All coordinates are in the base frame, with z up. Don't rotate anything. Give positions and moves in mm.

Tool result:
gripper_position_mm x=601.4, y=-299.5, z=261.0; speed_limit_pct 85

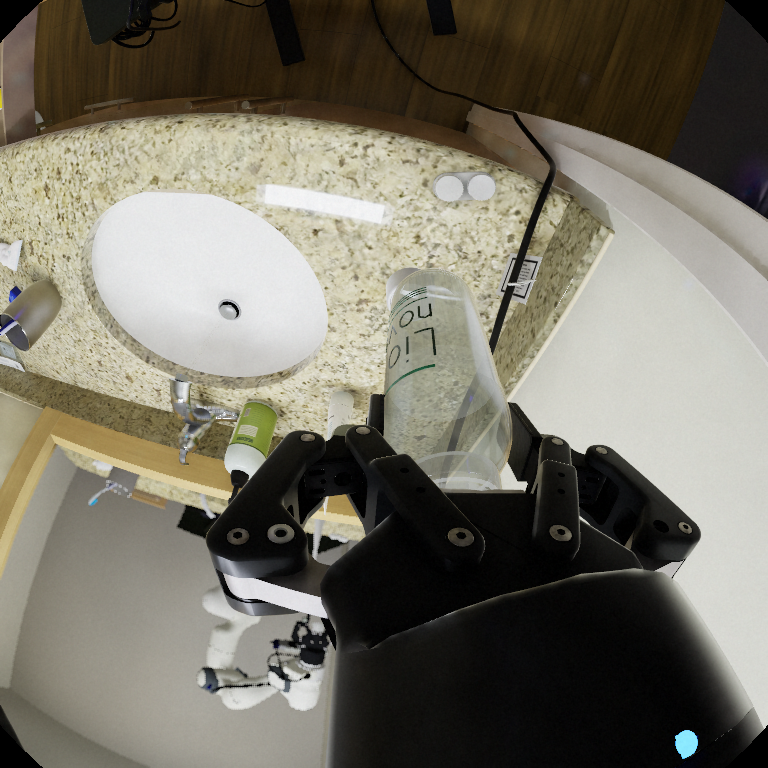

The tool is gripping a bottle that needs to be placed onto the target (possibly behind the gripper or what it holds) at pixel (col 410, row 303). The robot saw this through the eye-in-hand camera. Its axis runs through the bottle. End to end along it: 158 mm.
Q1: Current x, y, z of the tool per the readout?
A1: x=601.4, y=-299.5, z=261.0
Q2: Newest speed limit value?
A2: 85%
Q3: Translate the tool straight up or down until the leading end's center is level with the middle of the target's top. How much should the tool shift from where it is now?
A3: x=0.0, y=0.0, z=-5.8
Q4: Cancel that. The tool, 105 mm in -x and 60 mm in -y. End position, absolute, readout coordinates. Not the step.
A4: x=496.4, y=-359.5, z=261.0
